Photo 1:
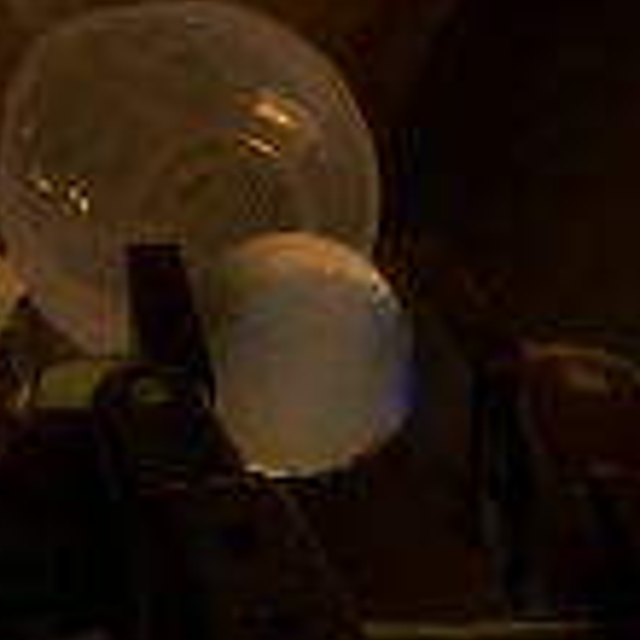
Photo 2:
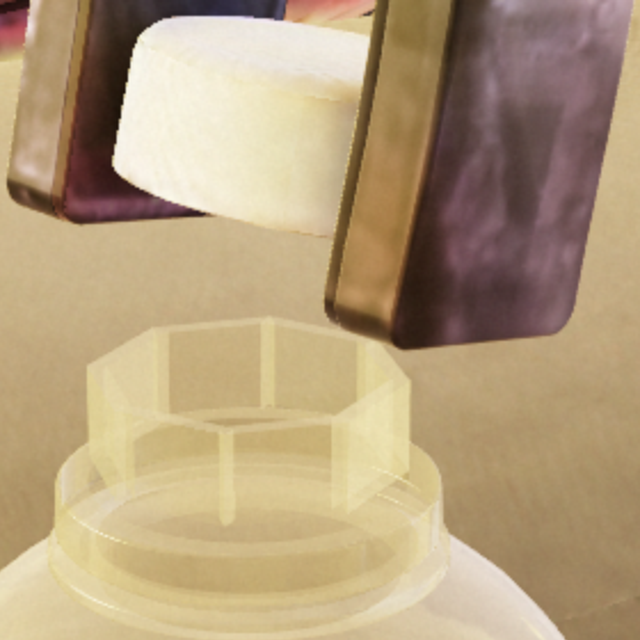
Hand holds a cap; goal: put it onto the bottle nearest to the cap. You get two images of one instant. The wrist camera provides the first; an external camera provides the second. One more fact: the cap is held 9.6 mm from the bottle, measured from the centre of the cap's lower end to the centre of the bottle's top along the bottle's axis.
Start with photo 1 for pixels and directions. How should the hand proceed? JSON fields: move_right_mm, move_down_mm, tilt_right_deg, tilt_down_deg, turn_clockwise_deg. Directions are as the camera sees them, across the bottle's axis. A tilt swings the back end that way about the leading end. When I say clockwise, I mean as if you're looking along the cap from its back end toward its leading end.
{"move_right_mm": -5.1, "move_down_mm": -11.0, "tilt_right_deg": 1, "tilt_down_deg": -13, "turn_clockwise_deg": 0}
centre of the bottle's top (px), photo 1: x=233, y=239
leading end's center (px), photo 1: x=286, y=337
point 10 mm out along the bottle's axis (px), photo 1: x=247, y=253
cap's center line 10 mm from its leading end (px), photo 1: x=302, y=376
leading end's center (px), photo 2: x=304, y=197
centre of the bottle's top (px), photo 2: x=247, y=373
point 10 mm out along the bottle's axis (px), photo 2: x=246, y=244
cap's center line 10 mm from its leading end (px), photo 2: x=327, y=66
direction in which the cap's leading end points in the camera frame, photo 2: [-0.17, 0.93, 0.31]
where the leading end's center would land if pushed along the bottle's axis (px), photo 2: x=304, y=318
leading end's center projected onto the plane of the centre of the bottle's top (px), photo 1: x=270, y=319
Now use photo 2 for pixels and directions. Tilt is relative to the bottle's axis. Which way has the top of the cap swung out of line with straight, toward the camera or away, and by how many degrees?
Away from the camera, 8°
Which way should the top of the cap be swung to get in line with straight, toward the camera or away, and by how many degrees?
Toward the camera, 8°
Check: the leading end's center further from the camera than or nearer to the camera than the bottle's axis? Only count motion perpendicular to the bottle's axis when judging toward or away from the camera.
further
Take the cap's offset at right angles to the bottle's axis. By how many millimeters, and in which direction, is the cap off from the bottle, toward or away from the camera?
11.4 mm away from the camera
